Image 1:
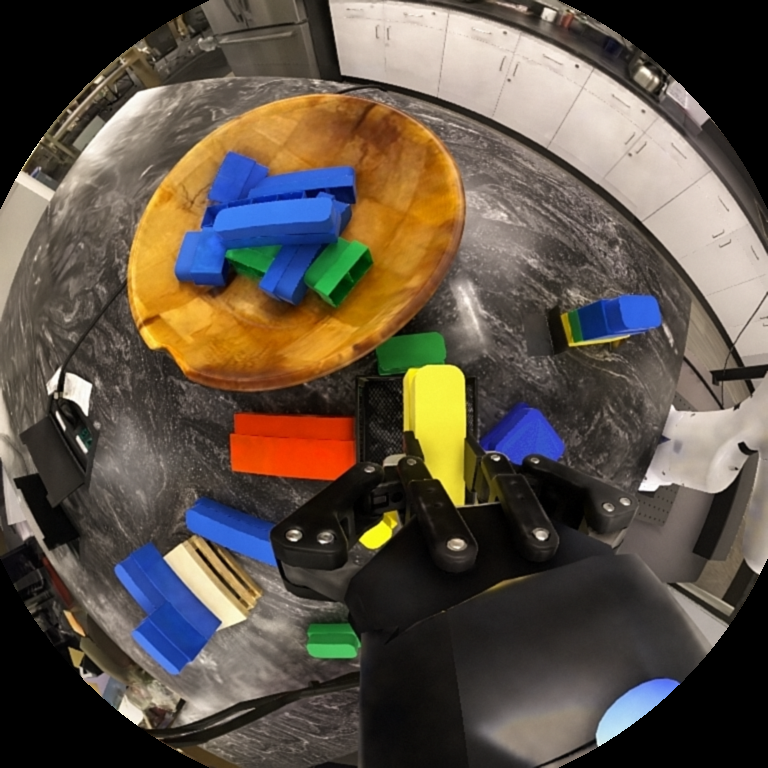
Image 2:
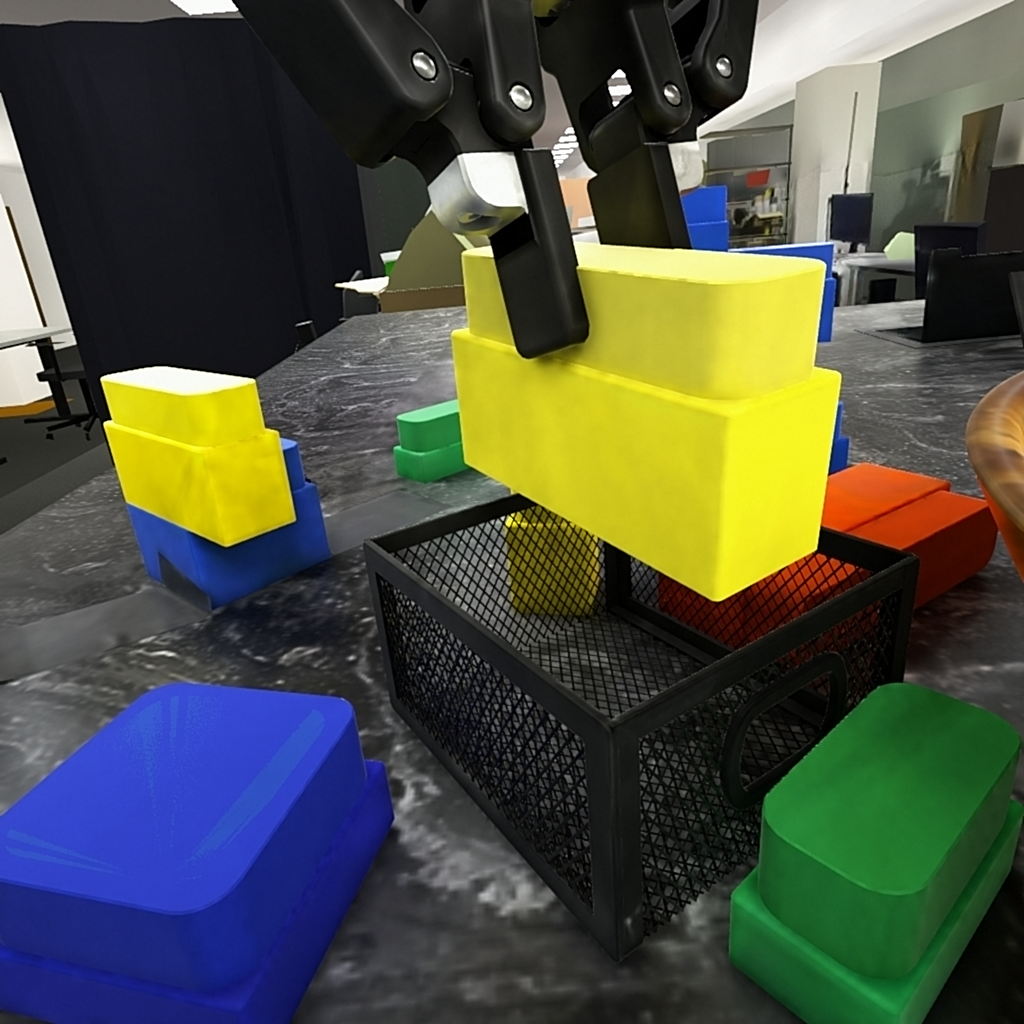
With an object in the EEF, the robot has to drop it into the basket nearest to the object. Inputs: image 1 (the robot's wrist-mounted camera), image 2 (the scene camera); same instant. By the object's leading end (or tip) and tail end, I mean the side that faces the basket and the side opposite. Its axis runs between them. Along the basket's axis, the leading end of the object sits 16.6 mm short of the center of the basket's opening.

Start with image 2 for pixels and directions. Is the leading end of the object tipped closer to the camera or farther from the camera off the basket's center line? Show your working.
If it were straight, the object would be seen about 69° from end-on
It's seen about 64° from end-on
Its tail end leans 69 - 64 = 5° closer to the camera, so its leading end points farther from the camera
Final answer: Farther

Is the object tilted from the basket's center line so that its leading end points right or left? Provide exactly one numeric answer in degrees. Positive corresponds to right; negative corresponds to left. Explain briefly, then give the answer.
Leading end at [612, 498]
50 mm back along its center line: [610, 293]
If it were straight, that would be at [605, 291]
The difference has a component of 4.7 px right
At about 4.56 px/mm, that's 4.7 / 4.56 = 1.0 mm
Its tail end leans asin(1.0 / 50) = 1° that way, so its leading end points left
Final answer: -1

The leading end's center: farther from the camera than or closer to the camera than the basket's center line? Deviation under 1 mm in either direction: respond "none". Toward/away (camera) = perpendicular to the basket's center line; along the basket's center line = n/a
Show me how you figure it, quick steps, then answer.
Leading end at [612, 498], basket at [613, 548]
Gap along the axis ≈ 16.6 mm
Pushed straight in, it lands at [614, 558]
Its miss has a component of 9.8 px closer to the camera
Scale that way ≈ 1.65 px/mm
Offset = 9.8 / 1.65 = 5.9 mm
Final answer: Closer
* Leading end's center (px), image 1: [424, 441]
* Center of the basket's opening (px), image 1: [417, 443]
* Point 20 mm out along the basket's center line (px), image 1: [420, 448]
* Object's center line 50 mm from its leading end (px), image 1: [438, 447]
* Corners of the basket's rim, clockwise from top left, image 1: [357, 377], [475, 376], [472, 503], [359, 506]
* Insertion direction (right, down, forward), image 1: [0.02, 0.05, 1.00]
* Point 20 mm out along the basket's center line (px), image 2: [611, 478]
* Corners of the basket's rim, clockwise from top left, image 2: [369, 540], [614, 463], [910, 558], [611, 723]
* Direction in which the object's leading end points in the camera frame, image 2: [0.07, 0.89, 0.45]
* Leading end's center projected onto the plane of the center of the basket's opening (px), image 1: [422, 438]
